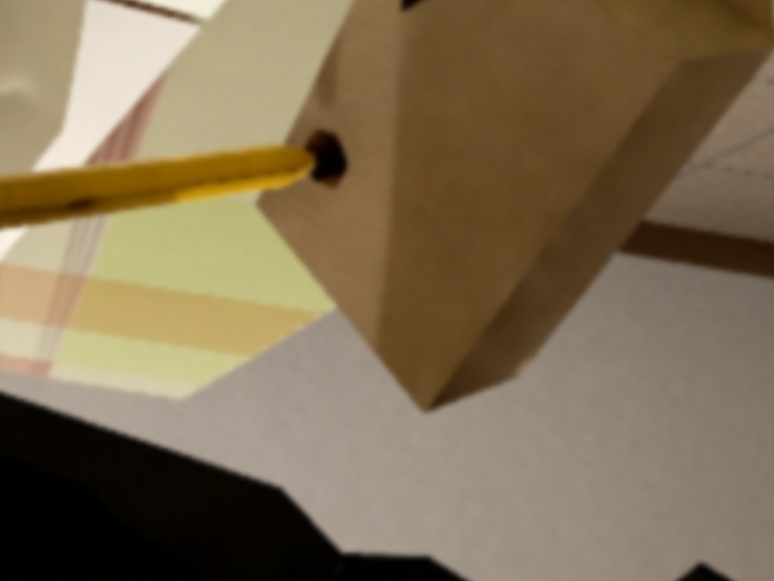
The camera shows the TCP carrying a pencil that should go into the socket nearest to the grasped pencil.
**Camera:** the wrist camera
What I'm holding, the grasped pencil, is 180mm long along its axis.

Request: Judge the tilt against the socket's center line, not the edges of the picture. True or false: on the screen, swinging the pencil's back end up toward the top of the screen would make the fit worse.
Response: True

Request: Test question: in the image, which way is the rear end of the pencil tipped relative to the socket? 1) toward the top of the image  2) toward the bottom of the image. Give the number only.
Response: 1

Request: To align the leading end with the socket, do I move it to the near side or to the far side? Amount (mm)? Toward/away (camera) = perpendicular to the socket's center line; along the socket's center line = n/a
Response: near side, 2 mm

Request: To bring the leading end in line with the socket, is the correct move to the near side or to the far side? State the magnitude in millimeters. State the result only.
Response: near side, 2 mm

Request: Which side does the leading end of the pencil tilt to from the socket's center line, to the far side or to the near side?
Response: far side

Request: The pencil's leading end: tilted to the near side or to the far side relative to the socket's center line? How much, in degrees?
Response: far side, 8°
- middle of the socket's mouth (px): [325, 158]
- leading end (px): [310, 160]
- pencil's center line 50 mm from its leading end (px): [99, 189]
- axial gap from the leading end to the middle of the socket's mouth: 2 mm
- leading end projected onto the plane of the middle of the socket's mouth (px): [317, 158]
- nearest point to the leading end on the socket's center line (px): [317, 159]
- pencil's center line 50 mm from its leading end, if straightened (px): [75, 204]
